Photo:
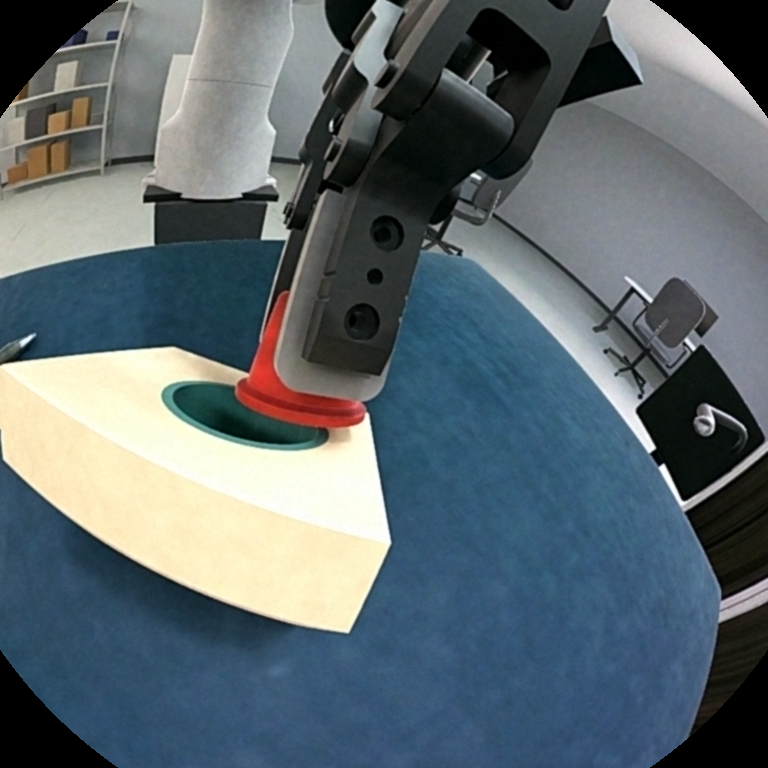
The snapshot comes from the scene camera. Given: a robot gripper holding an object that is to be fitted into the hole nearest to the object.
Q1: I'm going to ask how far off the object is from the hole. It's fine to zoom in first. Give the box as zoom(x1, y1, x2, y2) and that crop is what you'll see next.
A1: zoom(60, 240, 450, 630)
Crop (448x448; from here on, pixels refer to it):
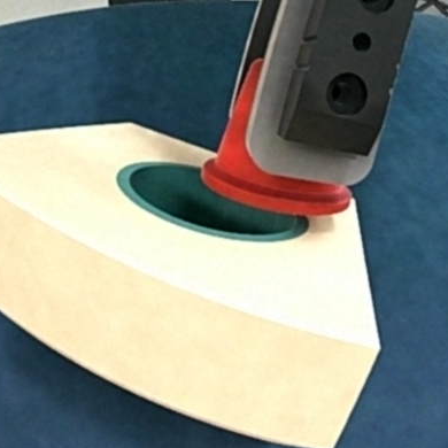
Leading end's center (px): (276, 187)
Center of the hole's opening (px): (214, 195)
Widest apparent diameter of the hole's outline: 173 px
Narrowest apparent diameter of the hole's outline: 55 px
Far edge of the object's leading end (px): (275, 171)
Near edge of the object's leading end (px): (276, 212)
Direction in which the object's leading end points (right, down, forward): [-0.25, 0.96, 0.14]
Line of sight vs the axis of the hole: 72.6°
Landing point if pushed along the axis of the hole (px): (270, 207)
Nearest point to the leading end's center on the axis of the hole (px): (219, 174)

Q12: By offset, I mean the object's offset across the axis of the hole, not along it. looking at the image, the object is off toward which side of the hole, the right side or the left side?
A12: the right side

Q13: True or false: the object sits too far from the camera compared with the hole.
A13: True

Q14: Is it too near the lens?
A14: No

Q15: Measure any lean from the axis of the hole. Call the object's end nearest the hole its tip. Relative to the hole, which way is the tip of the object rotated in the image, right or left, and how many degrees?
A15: Right, 5.0 degrees

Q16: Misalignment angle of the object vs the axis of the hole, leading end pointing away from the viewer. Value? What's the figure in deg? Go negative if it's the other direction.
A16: 0.6
